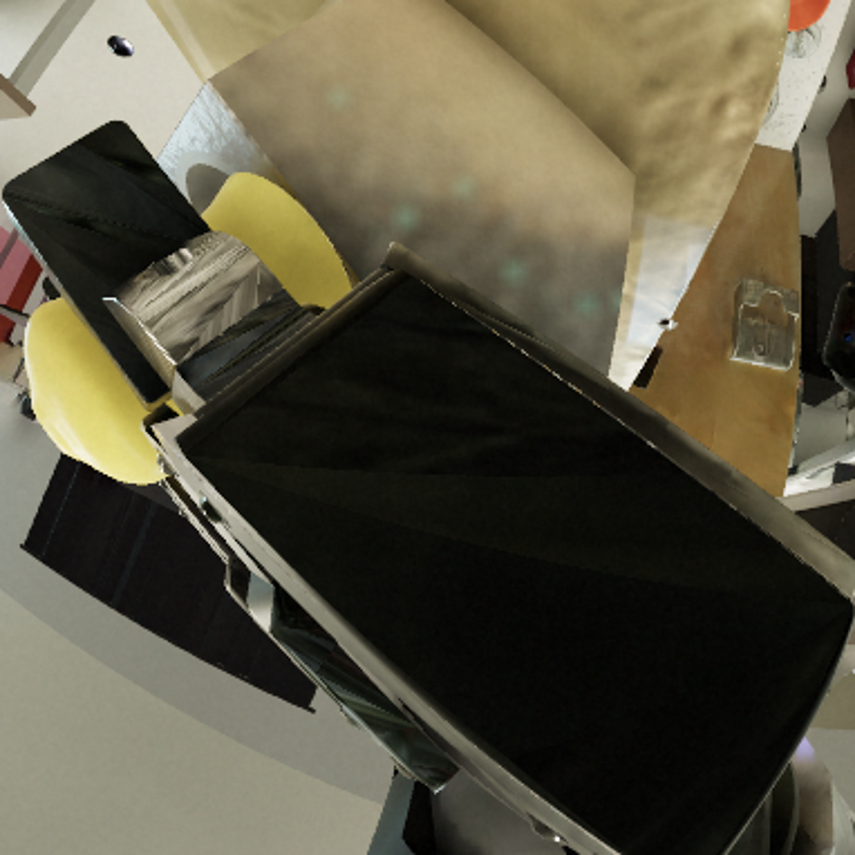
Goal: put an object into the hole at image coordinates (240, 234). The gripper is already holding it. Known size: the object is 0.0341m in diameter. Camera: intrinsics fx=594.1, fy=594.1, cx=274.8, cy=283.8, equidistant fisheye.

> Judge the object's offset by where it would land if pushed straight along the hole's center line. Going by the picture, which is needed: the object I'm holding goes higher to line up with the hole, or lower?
higher
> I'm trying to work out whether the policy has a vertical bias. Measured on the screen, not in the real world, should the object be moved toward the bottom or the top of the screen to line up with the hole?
Top
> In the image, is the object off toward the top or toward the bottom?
Bottom
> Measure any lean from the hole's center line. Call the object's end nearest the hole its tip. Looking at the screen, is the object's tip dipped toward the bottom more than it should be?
Yes
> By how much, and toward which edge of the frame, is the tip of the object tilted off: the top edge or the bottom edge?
4° toward the bottom edge
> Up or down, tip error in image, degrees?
Down 4°
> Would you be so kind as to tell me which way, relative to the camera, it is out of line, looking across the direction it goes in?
Toward the camera
